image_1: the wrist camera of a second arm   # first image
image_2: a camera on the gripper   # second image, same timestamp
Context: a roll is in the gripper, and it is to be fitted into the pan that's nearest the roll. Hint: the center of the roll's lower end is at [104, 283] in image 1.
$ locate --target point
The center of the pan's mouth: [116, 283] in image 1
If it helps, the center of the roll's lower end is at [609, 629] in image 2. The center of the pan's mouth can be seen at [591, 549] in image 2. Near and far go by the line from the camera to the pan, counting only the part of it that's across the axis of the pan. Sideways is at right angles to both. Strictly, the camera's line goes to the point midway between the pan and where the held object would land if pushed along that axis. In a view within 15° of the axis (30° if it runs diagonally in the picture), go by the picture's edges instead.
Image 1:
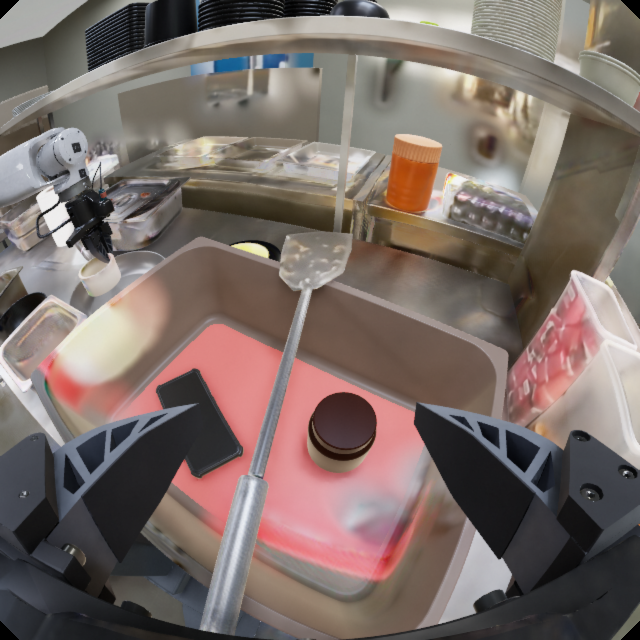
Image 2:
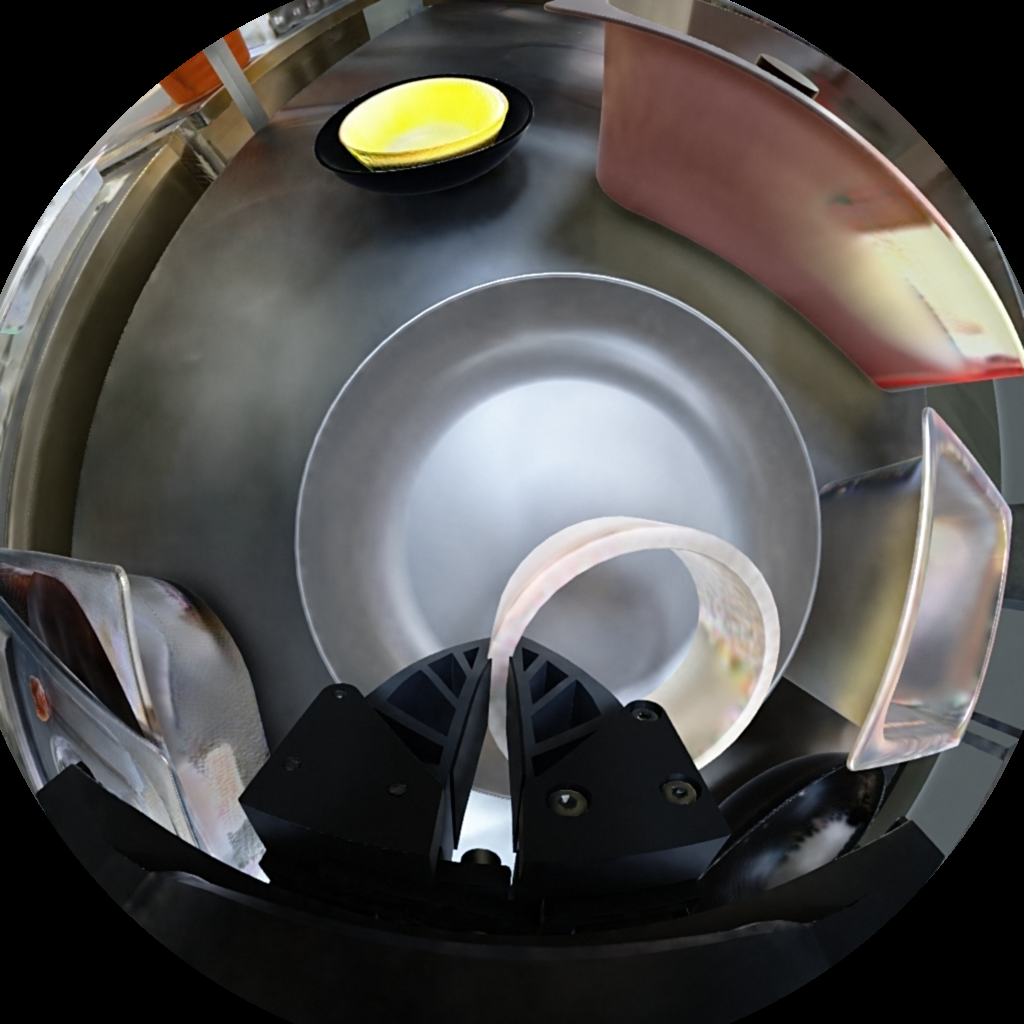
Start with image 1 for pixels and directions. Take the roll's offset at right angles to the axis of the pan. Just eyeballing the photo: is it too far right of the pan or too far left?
It's too far left.
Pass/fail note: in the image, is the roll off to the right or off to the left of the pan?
Off to the left
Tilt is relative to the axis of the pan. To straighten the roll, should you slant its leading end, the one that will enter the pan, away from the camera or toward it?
away
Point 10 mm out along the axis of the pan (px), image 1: [115, 279]
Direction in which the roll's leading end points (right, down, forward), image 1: [0.01, 0.71, 0.71]
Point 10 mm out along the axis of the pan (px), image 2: [596, 551]
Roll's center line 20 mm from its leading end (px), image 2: [623, 647]
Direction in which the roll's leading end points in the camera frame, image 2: [0.00, -0.03, 1.00]
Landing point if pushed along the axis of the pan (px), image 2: [606, 625]
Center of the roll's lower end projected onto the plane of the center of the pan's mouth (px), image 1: [104, 284]
